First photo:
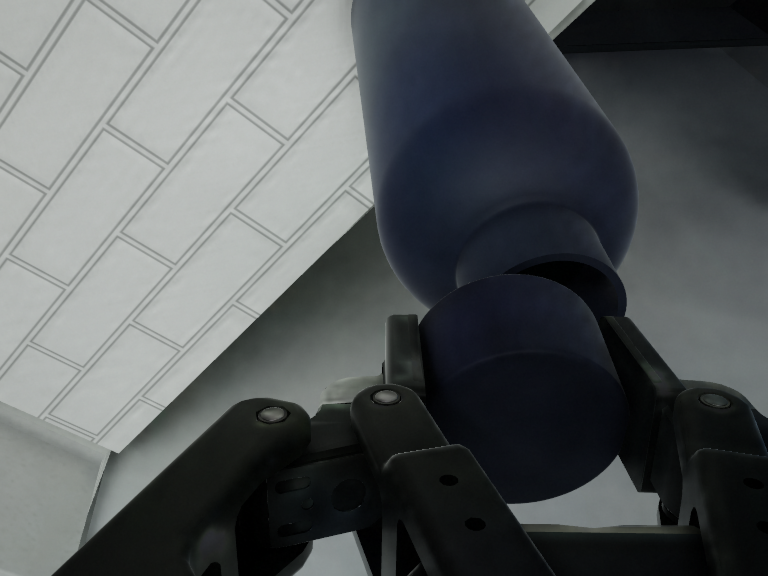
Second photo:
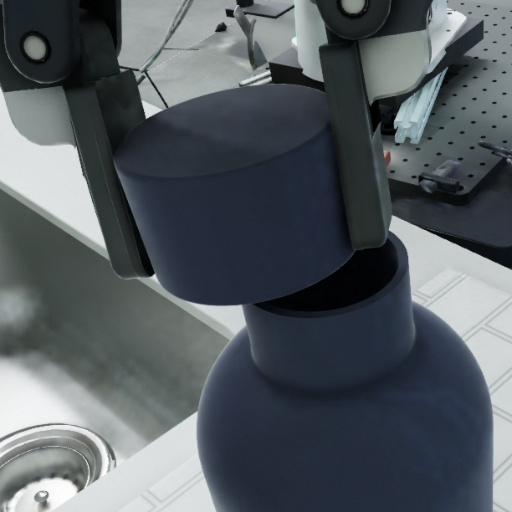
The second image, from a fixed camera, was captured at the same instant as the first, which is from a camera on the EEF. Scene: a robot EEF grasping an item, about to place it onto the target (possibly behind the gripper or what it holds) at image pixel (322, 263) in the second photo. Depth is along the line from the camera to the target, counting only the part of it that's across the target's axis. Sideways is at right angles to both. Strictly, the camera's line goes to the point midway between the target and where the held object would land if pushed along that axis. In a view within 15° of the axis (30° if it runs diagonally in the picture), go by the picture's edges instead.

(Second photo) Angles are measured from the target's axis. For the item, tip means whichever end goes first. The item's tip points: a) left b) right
b
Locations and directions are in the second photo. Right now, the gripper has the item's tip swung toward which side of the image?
Right
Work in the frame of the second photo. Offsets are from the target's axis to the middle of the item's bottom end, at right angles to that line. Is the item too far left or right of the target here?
left
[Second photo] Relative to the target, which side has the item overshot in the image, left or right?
Left
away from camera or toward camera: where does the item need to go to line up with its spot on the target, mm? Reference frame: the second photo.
away from camera, 1 mm
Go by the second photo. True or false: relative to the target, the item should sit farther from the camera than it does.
True
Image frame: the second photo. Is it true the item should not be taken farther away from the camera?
No
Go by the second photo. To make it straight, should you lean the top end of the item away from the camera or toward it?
toward
